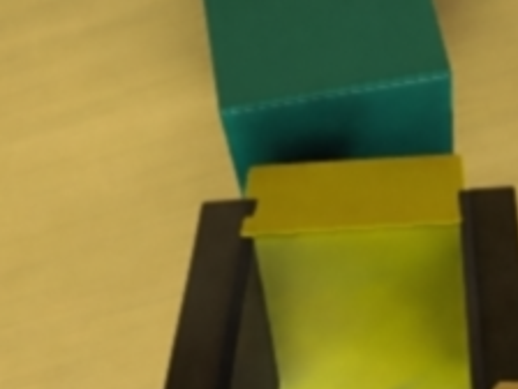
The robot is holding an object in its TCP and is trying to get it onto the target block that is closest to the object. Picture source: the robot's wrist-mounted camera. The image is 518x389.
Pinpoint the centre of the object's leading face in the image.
(364, 247)
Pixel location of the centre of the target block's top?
(345, 159)
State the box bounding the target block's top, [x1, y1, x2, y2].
[216, 70, 456, 236]
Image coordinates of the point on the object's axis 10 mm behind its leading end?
(363, 295)
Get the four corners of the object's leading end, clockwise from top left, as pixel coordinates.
(248, 164), (462, 151), (469, 322), (275, 333)
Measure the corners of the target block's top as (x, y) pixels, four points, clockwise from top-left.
(216, 112), (454, 70), (456, 199), (251, 236)
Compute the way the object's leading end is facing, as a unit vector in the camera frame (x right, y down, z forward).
[-0.02, -0.61, 0.79]
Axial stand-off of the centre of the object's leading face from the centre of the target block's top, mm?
14.2 mm
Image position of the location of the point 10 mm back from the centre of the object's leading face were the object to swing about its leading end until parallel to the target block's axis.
(377, 315)
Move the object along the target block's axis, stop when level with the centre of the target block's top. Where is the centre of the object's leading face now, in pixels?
(346, 157)
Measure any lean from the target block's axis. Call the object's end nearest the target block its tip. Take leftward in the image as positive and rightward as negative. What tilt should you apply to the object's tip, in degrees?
7.1°
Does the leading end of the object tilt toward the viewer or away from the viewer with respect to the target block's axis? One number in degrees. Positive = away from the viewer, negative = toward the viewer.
22.7
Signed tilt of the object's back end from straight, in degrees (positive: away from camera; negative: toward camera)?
-22.7°
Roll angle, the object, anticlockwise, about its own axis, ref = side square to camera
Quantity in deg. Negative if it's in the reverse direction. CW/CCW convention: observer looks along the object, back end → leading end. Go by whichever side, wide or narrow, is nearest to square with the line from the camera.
5.3
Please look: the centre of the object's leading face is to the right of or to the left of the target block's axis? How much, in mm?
Right, 0.1 mm
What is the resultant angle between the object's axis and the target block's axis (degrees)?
23.7 degrees
